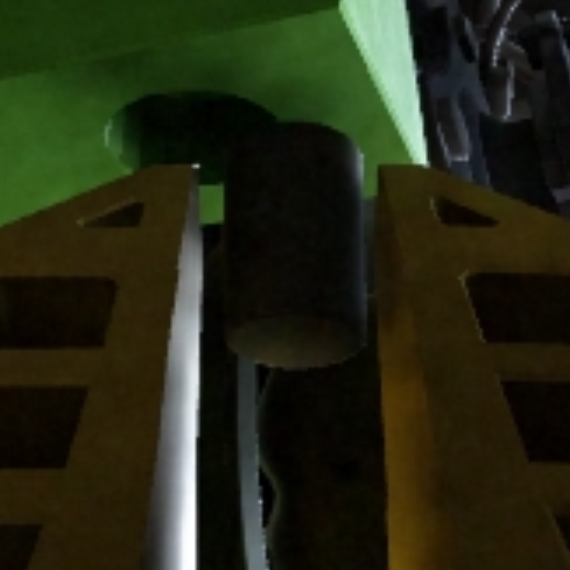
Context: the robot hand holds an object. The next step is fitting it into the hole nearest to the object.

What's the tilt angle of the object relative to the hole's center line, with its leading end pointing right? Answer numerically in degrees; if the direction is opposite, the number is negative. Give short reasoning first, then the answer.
Leading end at (292, 156)
10 mm back along its center line: (293, 253)
If it were straight, that would be at (295, 254)
The difference has a component of 1.8 px left
At about 10.74 px/mm, that's 1.8 / 10.74 = 0.2 mm
Its back end leans asin(0.2 / 10) = 1° that way, so its leading end points right
So: +1
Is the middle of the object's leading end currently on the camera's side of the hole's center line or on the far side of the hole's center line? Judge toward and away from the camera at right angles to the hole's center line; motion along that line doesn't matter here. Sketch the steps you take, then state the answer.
Leading end at (292, 156), hole at (195, 140)
Gap along the axis ≈ 3.1 mm
Pushed straight in, it lands at (291, 128)
Its miss has a component of 12.4 px towards the camera
Scale that way ≈ 5.1 px/mm
Offset = 12.4 / 5.1 = 2.4 mm
So: camera's side
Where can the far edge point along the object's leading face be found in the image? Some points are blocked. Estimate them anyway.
(289, 191)
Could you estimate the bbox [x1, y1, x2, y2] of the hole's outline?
[105, 89, 286, 185]
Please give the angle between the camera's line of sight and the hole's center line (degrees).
60°
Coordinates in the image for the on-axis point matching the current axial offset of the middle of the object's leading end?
(194, 167)
